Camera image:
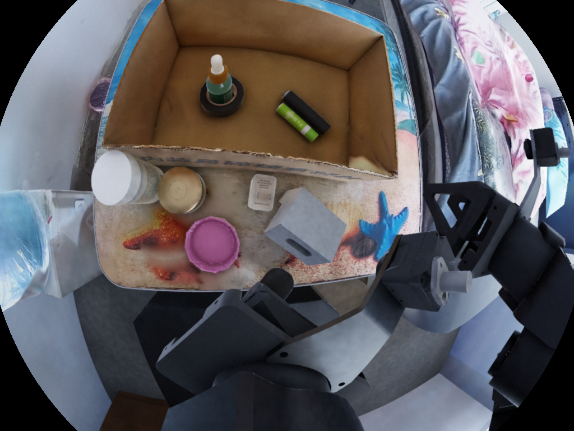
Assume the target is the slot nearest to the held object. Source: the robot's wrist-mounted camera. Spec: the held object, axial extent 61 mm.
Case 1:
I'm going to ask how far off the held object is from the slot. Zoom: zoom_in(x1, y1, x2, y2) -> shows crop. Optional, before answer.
zoom_in(250, 200, 350, 300)
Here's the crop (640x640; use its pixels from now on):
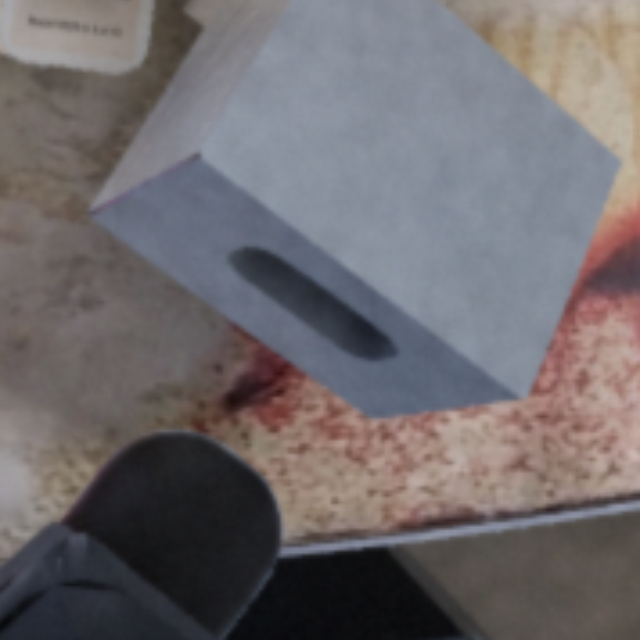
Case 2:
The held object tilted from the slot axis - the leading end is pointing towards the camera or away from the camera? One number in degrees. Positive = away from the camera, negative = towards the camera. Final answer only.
-6
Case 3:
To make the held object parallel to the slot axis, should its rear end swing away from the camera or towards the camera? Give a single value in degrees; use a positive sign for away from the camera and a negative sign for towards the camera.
-6
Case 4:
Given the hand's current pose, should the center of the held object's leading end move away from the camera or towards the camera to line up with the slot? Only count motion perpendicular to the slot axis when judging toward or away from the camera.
away
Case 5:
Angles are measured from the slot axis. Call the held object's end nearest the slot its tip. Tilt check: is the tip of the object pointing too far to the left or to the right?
right
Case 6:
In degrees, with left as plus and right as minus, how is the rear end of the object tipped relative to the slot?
+8°
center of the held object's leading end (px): (235, 456)
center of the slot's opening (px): (313, 305)
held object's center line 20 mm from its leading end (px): (153, 567)
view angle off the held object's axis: 81 degrees
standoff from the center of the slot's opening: 29.6 mm
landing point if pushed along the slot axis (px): (323, 290)
